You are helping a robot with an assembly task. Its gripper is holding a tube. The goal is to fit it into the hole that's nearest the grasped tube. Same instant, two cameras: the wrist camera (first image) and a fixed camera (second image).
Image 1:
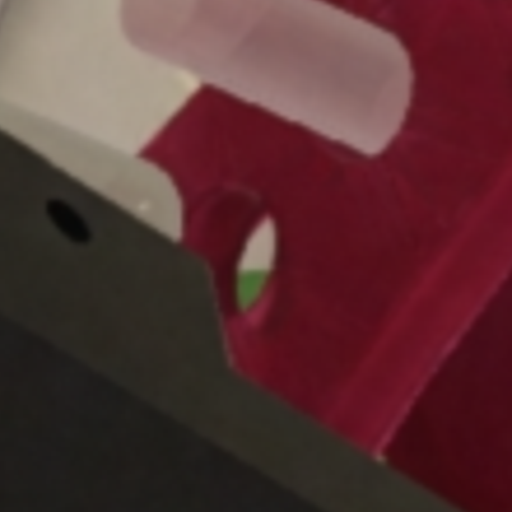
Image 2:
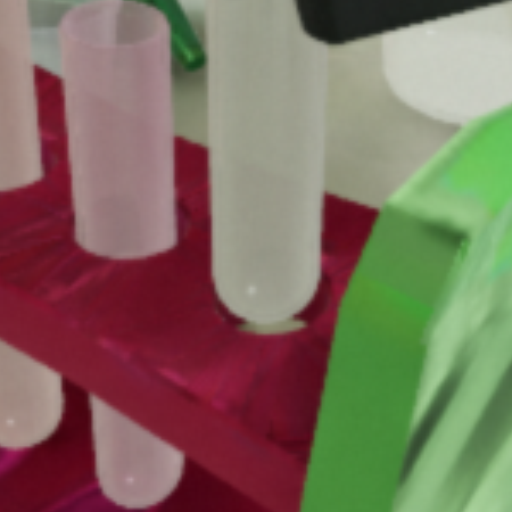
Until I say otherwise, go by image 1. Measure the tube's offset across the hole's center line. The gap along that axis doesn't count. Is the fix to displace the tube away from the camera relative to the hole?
No

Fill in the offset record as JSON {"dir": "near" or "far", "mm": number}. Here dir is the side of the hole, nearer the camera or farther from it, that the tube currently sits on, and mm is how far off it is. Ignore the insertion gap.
{"dir": "far", "mm": 5.7}
